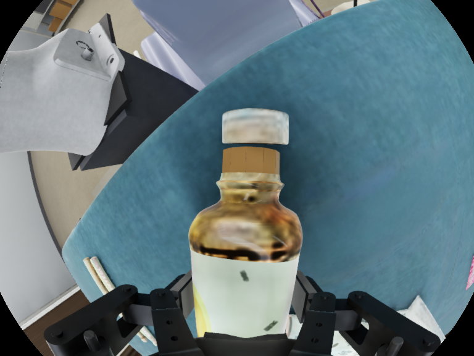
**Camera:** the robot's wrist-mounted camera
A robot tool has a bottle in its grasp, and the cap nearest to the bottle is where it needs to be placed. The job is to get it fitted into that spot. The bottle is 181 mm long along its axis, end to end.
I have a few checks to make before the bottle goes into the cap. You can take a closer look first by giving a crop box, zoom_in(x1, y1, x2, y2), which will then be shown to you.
zoom_in(150, 116, 390, 356)
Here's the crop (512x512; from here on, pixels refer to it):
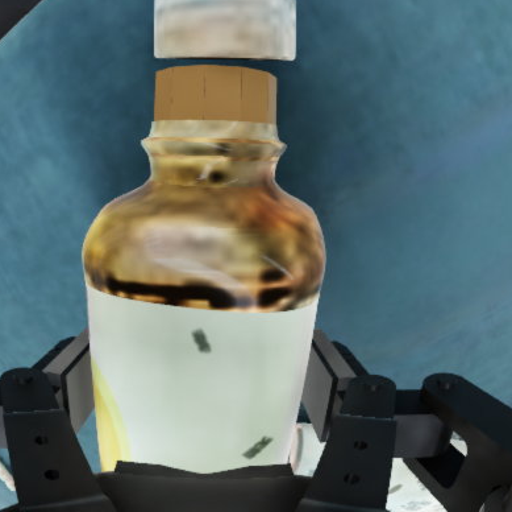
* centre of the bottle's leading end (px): (215, 76)
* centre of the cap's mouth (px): (224, 58)
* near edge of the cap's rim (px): (225, 57)
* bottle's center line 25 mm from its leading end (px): (213, 164)
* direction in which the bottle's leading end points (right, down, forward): [0.03, -1.00, 0.03]
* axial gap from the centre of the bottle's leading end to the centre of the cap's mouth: 5.2 mm
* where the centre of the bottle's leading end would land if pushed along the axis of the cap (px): (215, 58)
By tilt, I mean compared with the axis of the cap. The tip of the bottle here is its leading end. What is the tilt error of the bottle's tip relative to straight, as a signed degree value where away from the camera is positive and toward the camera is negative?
+12°
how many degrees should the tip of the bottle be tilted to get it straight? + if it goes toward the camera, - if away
+12°
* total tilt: 12°
